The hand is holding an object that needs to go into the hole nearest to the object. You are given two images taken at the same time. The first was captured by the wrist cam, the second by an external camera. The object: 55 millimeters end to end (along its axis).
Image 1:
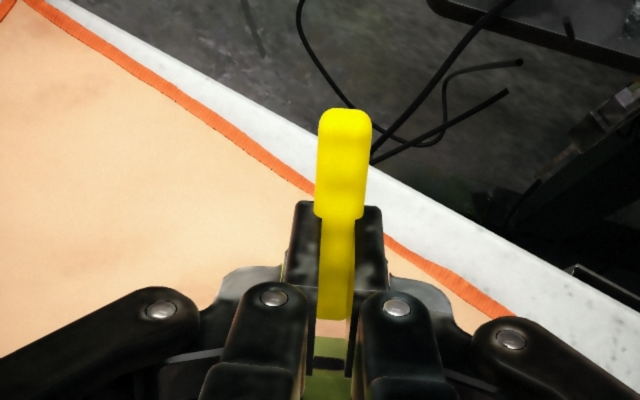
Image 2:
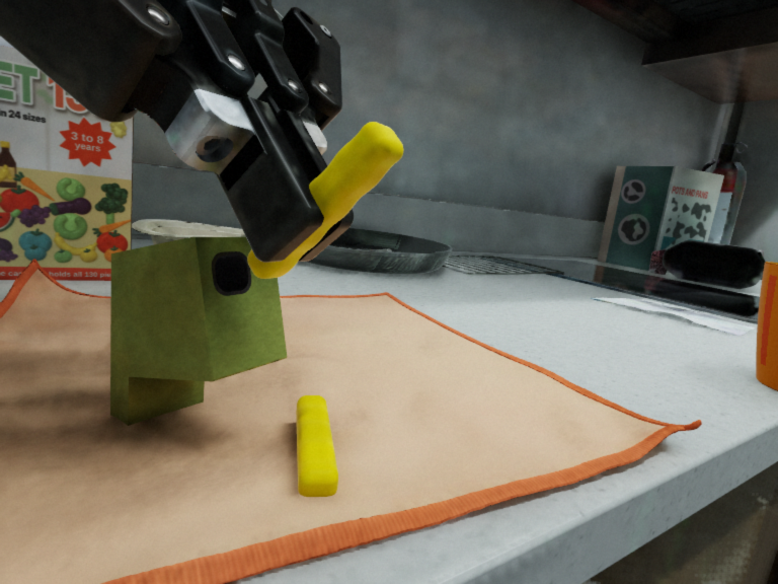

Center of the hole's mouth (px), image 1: [324, 363]
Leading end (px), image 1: [329, 313]
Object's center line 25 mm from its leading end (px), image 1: [336, 231]
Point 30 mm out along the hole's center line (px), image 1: [335, 246]
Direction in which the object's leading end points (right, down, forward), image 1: [-0.06, 0.86, 0.51]
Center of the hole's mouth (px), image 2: [232, 273]
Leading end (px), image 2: [261, 270]
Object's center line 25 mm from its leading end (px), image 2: [313, 215]
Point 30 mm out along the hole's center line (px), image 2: [306, 263]
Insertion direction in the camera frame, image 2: [-0.85, 0.06, 0.53]
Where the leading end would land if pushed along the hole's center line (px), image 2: [232, 273]
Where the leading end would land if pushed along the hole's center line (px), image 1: [325, 363]
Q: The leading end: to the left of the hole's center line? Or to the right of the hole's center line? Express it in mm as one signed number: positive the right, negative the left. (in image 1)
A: 0.2
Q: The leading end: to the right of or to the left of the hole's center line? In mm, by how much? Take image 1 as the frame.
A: 0.2 mm right
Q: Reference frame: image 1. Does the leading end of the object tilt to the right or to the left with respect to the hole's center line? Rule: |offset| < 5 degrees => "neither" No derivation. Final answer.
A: neither
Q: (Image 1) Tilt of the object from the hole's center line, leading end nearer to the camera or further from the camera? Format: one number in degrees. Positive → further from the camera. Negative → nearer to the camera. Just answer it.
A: 30.3
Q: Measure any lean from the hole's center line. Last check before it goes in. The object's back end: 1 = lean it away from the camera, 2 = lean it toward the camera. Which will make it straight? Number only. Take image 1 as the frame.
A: 1
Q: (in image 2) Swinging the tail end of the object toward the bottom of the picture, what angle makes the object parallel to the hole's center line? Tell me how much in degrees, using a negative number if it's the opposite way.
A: 30.2
